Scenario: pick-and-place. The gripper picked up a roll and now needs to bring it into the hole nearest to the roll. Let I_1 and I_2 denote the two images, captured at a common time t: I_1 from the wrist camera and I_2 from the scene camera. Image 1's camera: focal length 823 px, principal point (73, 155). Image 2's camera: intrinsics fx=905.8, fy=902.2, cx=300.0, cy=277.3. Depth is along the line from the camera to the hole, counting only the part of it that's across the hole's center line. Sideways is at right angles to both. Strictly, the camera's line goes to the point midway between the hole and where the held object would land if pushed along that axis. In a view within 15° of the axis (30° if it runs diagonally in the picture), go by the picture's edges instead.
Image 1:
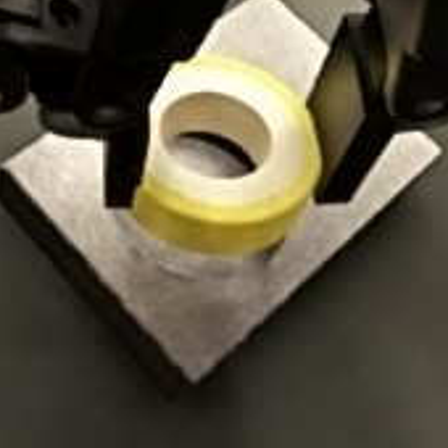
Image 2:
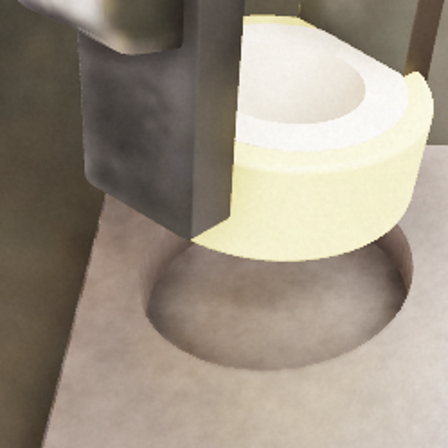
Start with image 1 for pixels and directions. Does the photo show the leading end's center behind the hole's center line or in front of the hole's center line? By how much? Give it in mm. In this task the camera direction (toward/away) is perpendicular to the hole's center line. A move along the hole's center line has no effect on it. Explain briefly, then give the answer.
Image 1: leading end at (205, 172), hole at (197, 193)
Image 2: leading end at (274, 174), hole at (276, 265)
Let g be the gap along the axis, d the offset away from image 1's camera, and s the offset to the right in image 1
s ≈ -1.0 mm
In image 1 it looks 4.8 mm out along the axis: 0.52 g + 0.85 d = 4.8
In image 2 it looks 14.0 mm out along the axis: 0.69 g - 0.71 d - 0.15 s = 14.0
Solving: g = 15.9 mm, d = -4.1 mm
Answer: 4.1 mm in front
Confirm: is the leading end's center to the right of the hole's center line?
No
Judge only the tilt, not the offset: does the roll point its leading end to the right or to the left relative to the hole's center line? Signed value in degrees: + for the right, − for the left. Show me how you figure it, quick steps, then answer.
Leading end at (205, 172)
10 mm back along its center line: (213, 147)
If it were straight, that would be at (220, 150)
The difference has a component of 7.2 px to the left
At about 4.94 px/mm, that's 7.2 / 4.94 = 1.5 mm
Its back end leans asin(1.5 / 10) = 9° that way, so its leading end points to the right
Answer: 9
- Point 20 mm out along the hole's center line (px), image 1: (224, 152)
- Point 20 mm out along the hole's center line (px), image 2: (273, 172)
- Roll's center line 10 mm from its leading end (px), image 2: (282, 120)
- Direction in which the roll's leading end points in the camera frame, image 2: [-0.13, 0.71, 0.69]
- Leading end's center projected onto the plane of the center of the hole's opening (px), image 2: (277, 247)
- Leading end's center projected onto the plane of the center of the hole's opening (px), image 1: (185, 203)
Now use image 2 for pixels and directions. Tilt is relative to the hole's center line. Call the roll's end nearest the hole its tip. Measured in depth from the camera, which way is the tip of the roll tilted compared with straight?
Toward the camera
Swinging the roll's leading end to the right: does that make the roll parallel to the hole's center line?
Yes
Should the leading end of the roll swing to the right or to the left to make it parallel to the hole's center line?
Right
